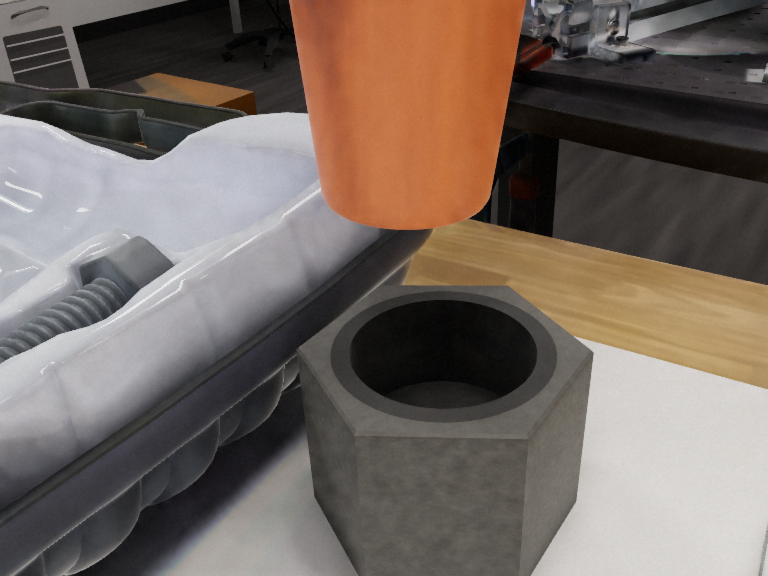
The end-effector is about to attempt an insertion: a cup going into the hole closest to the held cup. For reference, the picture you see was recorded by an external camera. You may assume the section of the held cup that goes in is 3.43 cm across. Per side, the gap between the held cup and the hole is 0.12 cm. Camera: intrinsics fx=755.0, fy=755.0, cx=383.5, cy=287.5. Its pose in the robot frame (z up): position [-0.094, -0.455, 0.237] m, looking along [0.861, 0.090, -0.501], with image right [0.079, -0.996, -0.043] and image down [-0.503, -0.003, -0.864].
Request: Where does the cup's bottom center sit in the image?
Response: [405, 195]
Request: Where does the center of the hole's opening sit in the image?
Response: [442, 348]
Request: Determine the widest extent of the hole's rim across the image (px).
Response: 188
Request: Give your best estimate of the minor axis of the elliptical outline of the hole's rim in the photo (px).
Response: 108
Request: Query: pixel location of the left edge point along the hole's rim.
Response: [348, 349]
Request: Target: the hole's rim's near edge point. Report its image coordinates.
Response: [445, 408]
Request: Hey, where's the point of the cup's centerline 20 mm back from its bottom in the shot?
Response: [407, 82]
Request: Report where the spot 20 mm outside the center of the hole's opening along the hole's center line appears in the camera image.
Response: [441, 257]
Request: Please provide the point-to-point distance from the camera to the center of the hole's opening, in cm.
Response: 14.8 cm
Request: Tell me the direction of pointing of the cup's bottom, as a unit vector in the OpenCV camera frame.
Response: [0.00, 0.86, 0.51]
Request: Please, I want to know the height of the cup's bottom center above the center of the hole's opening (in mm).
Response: 31
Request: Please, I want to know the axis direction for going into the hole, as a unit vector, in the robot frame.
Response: [0.00, 0.00, -1.00]
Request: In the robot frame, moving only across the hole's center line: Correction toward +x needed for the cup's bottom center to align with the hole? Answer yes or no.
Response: no
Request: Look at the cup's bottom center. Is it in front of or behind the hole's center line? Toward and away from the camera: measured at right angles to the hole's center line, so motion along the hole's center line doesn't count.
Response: behind
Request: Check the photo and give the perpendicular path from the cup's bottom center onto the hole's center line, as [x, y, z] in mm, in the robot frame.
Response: [-2.6, -6.4, 0.0]
